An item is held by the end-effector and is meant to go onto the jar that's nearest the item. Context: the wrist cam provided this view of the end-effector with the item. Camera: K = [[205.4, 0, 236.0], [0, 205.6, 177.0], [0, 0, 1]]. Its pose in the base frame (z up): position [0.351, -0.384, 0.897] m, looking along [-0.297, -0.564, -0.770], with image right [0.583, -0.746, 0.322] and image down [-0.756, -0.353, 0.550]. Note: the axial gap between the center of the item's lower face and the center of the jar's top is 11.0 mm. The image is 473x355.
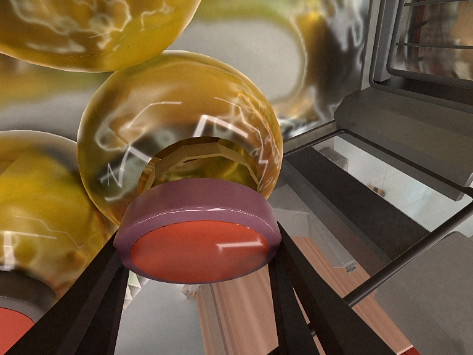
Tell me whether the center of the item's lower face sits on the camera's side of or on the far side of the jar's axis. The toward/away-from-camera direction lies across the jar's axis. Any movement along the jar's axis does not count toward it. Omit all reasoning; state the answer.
far side

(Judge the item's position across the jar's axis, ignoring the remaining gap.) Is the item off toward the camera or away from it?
away

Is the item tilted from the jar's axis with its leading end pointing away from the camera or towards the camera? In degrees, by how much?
towards, 8 degrees

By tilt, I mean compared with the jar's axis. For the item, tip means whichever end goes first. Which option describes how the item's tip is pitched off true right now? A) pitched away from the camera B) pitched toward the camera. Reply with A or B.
B

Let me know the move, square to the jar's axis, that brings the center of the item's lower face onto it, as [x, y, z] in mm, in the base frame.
[6.6, -0.4, 0.0]

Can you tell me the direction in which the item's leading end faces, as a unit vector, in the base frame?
[0.26, -0.07, -0.96]

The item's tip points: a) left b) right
b

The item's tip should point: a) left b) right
a

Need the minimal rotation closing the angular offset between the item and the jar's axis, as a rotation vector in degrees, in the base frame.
[4, 15, 0]

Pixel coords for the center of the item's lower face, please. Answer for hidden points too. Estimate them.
(203, 228)

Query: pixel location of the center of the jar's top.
(206, 205)

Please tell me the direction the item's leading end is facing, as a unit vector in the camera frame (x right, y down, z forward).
[-0.10, -0.70, 0.70]

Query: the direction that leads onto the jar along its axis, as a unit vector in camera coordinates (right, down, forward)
[-0.32, -0.55, 0.77]

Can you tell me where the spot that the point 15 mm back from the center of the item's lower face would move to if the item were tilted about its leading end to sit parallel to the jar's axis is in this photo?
(209, 253)

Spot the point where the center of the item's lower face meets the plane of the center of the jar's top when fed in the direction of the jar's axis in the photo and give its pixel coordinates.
(199, 213)

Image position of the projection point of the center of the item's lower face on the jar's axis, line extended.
(210, 219)
